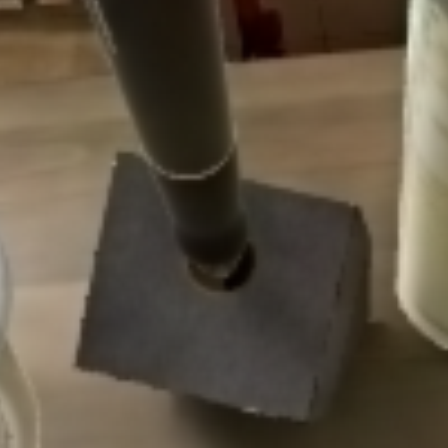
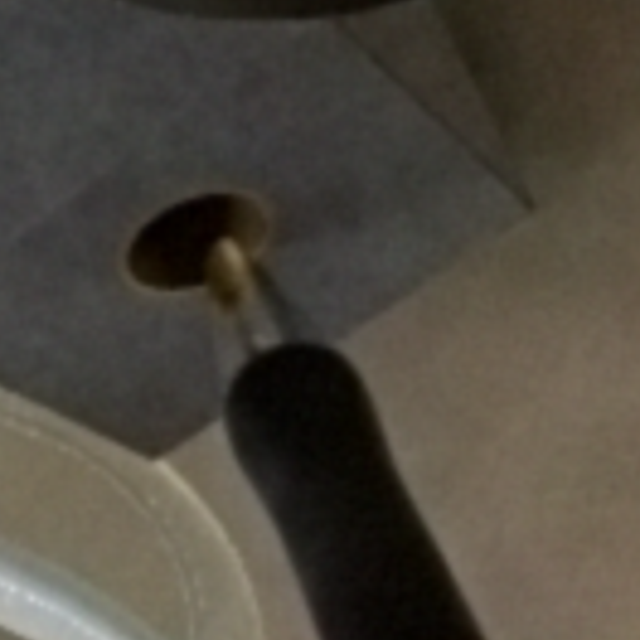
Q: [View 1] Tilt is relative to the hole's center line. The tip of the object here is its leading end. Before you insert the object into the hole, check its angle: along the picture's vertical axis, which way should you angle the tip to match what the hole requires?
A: Up
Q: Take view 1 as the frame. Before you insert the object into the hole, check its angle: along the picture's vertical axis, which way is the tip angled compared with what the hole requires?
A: Down
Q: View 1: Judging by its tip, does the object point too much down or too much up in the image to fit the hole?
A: down
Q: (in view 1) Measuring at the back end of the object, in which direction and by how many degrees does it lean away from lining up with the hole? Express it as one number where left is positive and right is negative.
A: -9°
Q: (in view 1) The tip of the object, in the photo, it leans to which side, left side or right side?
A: left
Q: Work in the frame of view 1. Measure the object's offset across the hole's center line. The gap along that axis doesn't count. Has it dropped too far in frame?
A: Yes
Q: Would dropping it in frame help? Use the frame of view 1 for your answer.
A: No
